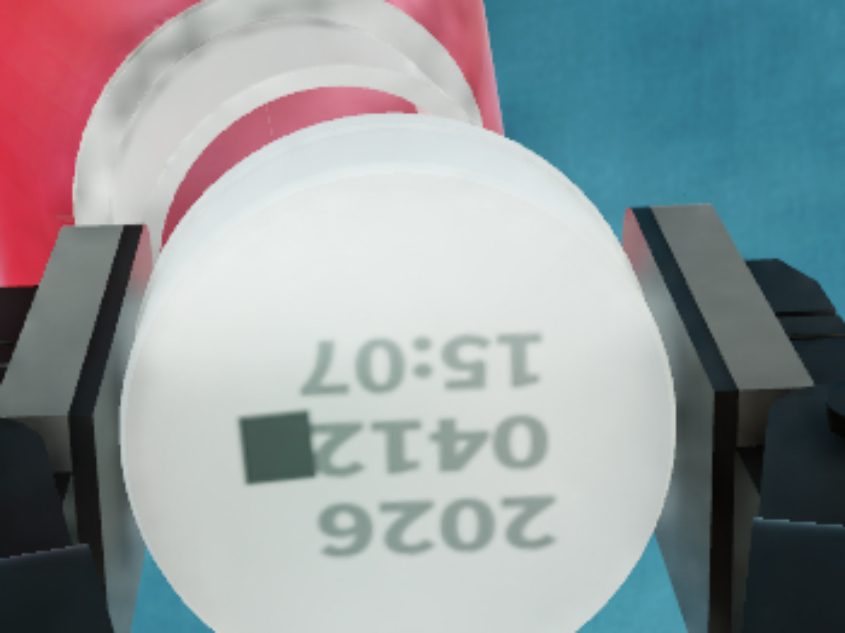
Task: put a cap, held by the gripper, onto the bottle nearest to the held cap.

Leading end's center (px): x=392, y=363
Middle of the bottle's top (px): x=329, y=251
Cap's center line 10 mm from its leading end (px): x=396, y=407
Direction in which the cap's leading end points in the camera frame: [-0.03, -0.17, 0.98]
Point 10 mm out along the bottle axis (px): x=359, y=294
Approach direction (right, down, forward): [-0.28, -0.26, 0.92]
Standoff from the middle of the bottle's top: 18.9 mm
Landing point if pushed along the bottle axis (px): x=333, y=275

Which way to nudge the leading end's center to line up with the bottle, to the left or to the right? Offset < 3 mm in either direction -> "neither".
neither

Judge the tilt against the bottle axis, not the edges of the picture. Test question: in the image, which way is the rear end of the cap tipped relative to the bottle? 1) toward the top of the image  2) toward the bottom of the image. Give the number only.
1

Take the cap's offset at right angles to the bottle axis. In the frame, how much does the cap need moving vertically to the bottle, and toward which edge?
2.3 mm, toward the top edge

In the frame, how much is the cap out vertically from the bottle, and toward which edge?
2.3 mm, toward the bottom edge

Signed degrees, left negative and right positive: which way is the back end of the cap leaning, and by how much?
-14°

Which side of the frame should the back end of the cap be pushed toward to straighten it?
Right
